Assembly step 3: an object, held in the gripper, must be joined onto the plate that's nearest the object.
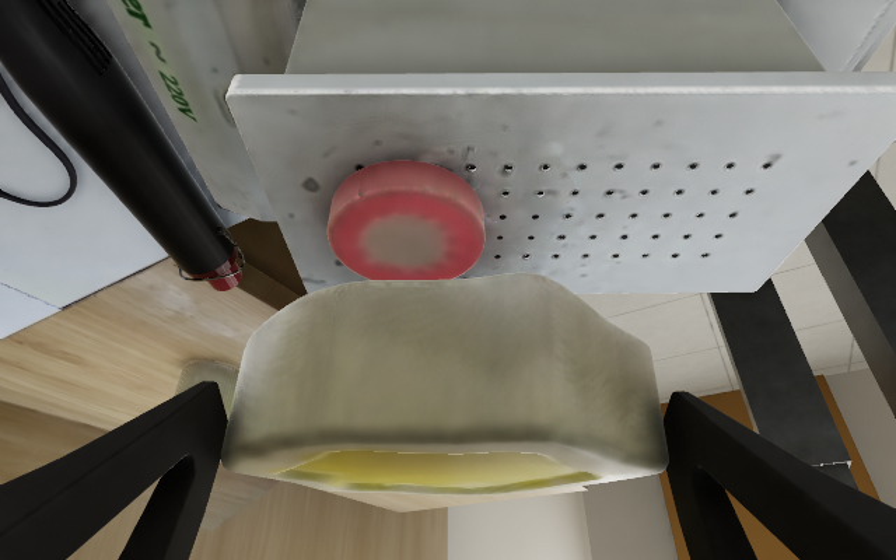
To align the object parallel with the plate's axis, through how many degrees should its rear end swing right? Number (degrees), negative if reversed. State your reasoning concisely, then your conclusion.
Leading end at (446, 351)
20 mm back along its center line: (445, 434)
If it were straight, that would be at (446, 431)
The difference has a component of 2.6 px left
At about 4.34 px/mm, that's 2.6 / 4.34 = 0.6 mm
Its rear end leans asin(0.6 / 20) = 2° that way, so its leading end points right
Answer: 2

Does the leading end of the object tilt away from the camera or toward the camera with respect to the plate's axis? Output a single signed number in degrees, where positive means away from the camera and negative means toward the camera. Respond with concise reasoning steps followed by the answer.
If it were straight, the object would be seen about 64° from end-on
It's seen about 70° from end-on
Its rear end leans 70 - 64 = 6° away from the camera, so its leading end points toward the camera
Answer: -6

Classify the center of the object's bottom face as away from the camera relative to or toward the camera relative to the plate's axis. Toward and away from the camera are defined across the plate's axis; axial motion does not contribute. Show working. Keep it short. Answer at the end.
Leading end at (446, 351), plate at (551, 216)
Gap along the axis ≈ 45.1 mm
Pushed straight on, it lands at (445, 214)
Its miss has a component of 11.4 px toward the camera
Scale that way ≈ 2.22 px/mm
Offset = 11.4 / 2.22 = 5.1 mm
Answer: toward
